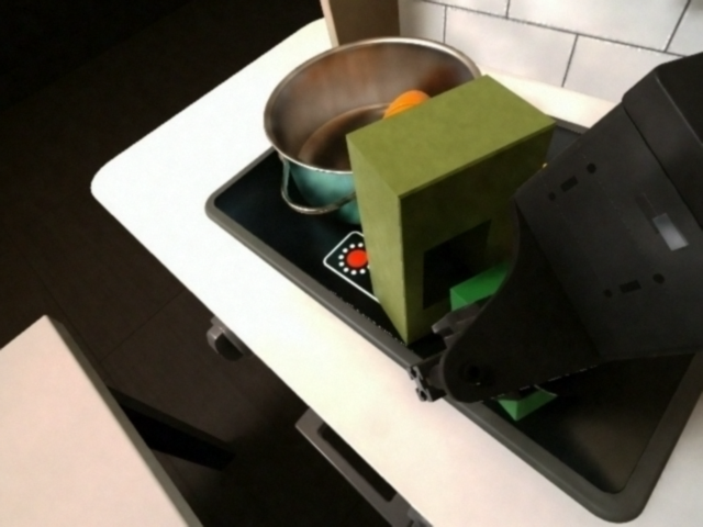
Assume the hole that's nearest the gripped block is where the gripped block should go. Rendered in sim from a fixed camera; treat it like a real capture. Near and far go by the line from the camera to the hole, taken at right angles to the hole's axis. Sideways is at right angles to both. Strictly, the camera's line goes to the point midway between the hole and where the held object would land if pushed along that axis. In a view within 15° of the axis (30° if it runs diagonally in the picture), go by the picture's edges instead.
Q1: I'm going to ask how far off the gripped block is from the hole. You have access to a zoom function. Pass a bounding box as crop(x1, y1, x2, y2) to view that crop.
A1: crop(350, 220, 550, 420)
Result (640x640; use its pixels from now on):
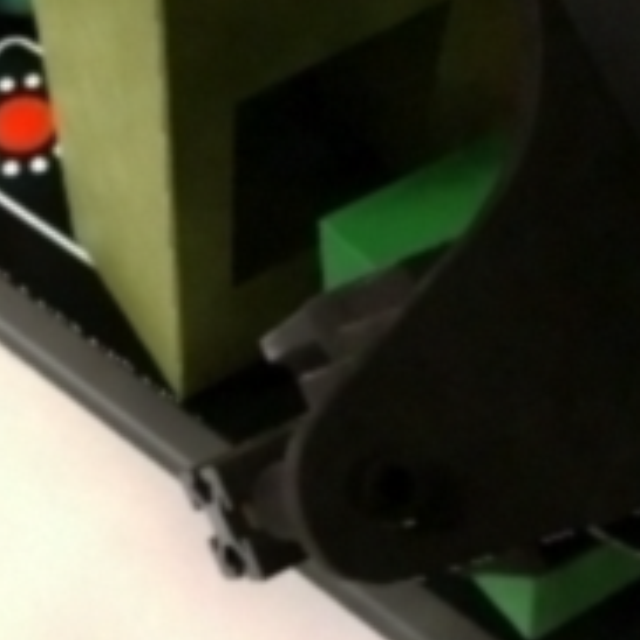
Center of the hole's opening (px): (332, 155)
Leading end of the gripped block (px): (411, 286)
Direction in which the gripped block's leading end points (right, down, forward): [-0.41, -0.50, 0.76]
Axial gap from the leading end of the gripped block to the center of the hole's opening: 12 mm

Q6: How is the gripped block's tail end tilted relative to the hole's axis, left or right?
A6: Right

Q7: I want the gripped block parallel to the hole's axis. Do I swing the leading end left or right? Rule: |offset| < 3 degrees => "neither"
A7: Right

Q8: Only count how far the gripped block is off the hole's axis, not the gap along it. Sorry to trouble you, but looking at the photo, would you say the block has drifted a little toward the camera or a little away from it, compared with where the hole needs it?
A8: away

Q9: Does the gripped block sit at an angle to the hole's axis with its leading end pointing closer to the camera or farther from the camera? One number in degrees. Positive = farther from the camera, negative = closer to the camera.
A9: +14

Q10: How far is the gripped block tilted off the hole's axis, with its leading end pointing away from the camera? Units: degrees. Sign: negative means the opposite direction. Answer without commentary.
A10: +14

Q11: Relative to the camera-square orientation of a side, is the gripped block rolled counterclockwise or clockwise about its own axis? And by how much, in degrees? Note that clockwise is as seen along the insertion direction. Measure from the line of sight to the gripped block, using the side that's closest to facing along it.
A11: 30 degrees clockwise
